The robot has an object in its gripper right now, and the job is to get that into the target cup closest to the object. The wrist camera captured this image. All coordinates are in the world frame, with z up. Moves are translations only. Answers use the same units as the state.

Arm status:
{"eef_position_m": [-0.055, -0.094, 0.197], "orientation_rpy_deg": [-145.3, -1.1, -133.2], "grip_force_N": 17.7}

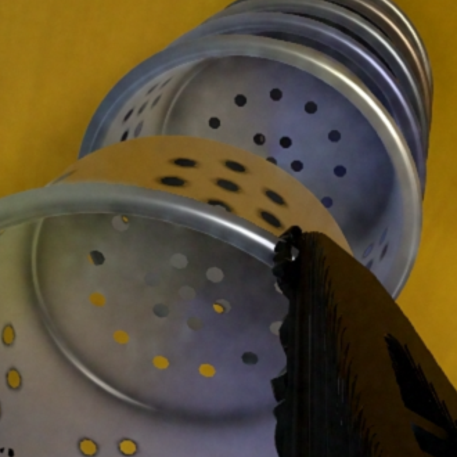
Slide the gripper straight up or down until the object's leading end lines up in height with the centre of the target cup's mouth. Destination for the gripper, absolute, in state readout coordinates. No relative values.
[-0.055, -0.094, 0.163]
